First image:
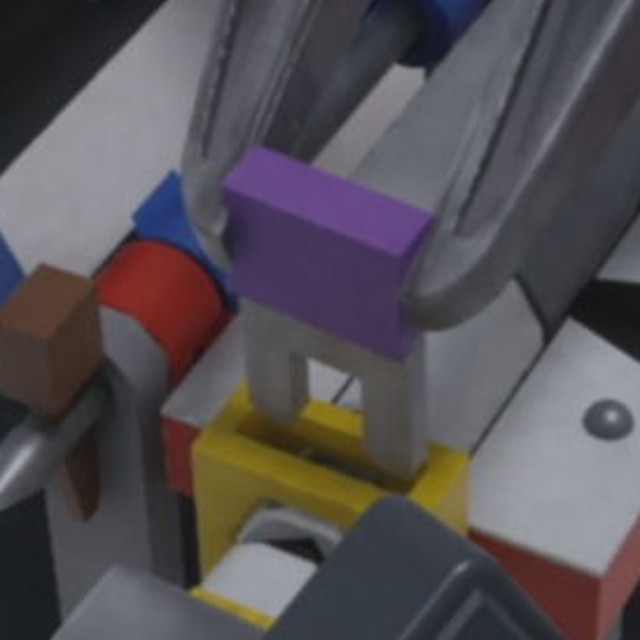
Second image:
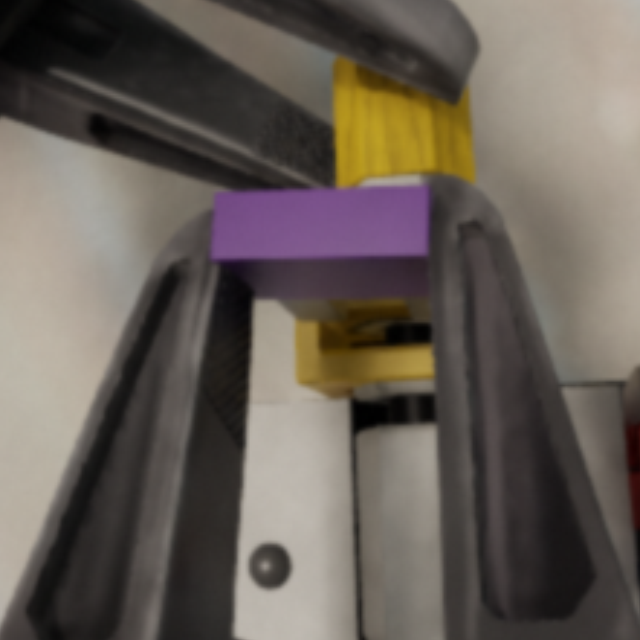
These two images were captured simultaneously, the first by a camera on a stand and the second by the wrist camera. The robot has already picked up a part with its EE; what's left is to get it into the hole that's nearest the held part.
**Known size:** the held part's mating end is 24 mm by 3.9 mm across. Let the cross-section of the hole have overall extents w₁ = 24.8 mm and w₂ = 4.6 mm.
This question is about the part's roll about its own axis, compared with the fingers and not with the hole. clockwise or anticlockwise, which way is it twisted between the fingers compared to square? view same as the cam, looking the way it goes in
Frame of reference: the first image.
clockwise

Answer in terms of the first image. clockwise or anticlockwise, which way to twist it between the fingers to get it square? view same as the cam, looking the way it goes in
anticlockwise

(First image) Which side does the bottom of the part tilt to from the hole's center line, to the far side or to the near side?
Far side

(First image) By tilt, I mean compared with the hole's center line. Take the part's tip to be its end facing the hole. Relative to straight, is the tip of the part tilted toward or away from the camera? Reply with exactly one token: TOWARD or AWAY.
AWAY

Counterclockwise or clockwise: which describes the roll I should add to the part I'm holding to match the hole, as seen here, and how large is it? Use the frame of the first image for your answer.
Counterclockwise, 3°.

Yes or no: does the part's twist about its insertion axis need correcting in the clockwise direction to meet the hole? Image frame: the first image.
No

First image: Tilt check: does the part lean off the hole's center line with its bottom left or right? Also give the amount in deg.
Right, 1°

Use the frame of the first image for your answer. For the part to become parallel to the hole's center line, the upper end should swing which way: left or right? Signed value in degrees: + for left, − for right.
-1

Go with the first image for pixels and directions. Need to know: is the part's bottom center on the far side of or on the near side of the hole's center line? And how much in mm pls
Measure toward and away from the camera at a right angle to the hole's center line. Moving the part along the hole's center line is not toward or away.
Near side, 2.5 mm

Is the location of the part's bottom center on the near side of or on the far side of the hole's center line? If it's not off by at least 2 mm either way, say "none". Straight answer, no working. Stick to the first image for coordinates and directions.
Near side
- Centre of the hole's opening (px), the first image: (330,448)
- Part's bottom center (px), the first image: (337,443)
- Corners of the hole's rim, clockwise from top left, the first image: (257,400), (429,464), (406,497), (232,432)
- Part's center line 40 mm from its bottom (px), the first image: (326,213)
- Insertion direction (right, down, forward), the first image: [0.06, 0.74, 0.67]
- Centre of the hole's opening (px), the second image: (401,327)
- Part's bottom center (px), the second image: (384,312)
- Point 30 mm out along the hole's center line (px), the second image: (368,289)
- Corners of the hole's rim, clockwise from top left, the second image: (318,311), (486,300), (489,344), (319,354)
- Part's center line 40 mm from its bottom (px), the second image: (323,229)
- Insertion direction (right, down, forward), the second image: [0.19, 0.24, 0.95]
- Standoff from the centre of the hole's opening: 3.4 mm
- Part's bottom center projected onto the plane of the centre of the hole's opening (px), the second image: (388,316)
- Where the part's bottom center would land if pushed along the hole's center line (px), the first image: (337,462)

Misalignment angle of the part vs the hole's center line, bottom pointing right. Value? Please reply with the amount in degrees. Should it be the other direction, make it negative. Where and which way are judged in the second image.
1
